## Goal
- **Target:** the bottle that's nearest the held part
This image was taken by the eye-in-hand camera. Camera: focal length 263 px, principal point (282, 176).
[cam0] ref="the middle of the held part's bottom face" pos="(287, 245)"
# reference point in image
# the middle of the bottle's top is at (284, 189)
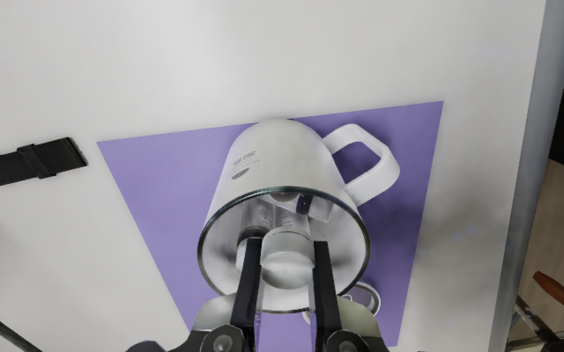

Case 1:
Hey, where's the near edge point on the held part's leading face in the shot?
(286, 225)
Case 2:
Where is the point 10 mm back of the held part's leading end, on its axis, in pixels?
(287, 264)
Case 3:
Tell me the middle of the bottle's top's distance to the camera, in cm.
13.4 cm
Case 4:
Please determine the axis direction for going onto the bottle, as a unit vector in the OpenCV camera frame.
[-0.04, -0.49, 0.87]
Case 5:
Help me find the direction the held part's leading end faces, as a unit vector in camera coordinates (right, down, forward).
[0.03, -0.50, 0.87]
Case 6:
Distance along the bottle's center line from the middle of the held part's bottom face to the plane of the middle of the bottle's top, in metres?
0.0328 m
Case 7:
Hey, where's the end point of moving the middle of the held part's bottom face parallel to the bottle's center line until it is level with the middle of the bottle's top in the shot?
(284, 200)
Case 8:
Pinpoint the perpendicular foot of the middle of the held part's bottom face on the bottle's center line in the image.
(288, 232)
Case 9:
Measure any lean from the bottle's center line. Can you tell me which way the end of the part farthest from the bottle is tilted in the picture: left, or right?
Left
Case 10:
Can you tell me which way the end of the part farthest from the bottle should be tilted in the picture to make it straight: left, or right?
Right
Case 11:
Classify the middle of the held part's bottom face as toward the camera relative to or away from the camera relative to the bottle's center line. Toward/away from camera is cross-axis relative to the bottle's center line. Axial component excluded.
Away
